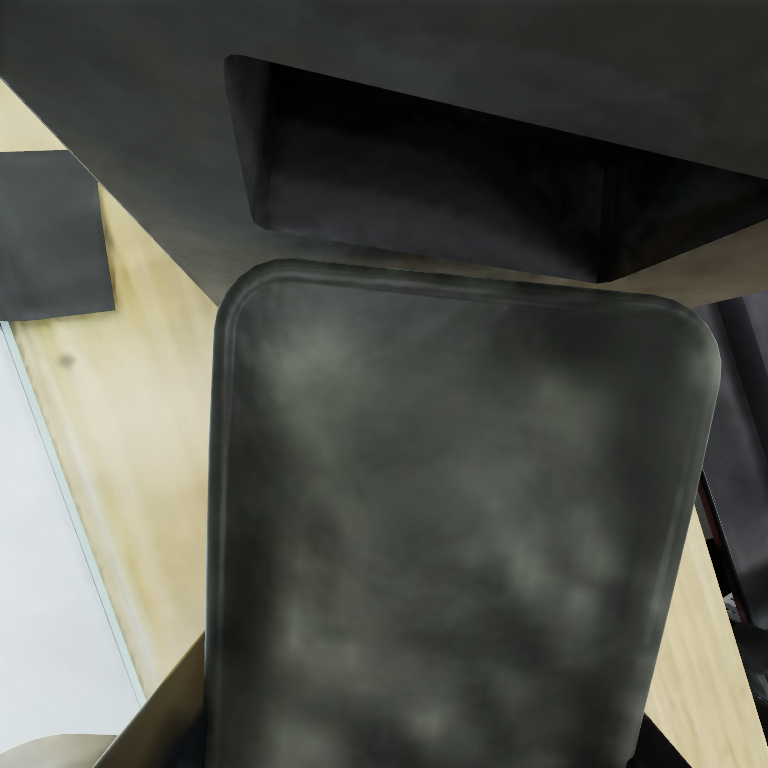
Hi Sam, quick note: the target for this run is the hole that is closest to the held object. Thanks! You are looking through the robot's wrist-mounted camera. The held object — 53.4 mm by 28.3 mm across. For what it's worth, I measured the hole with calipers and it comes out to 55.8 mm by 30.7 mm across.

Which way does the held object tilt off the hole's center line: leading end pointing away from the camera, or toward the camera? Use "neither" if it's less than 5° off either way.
Toward

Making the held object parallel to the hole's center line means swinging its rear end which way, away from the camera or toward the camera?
Toward
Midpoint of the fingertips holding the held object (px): (400, 675)
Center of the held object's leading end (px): (455, 282)
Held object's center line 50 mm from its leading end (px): (412, 634)

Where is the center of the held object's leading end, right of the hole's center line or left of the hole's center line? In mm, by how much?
Left, 3.1 mm

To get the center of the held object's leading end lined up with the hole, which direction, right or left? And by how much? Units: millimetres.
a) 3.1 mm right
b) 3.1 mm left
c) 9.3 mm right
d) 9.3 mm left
a

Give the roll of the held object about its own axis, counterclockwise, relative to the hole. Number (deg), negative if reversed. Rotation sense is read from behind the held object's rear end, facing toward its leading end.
11.8
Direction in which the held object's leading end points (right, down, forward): [0.10, -0.99, -0.11]
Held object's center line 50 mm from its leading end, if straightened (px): (422, 676)
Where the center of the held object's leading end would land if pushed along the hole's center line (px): (459, 235)
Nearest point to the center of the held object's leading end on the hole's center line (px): (482, 268)
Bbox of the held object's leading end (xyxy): [246, 240, 710, 308]

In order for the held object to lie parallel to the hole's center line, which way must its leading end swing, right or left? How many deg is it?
Left, 2.5°

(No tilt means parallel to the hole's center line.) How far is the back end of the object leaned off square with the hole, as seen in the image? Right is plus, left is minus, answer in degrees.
-2.5°

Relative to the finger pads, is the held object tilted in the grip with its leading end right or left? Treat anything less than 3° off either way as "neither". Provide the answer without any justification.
neither
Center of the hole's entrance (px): (486, 215)

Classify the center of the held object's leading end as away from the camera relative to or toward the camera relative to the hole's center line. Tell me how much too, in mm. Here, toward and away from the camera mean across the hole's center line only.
Away, 5.6 mm

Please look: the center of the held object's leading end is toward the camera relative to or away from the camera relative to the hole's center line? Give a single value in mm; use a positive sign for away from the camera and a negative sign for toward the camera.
5.6
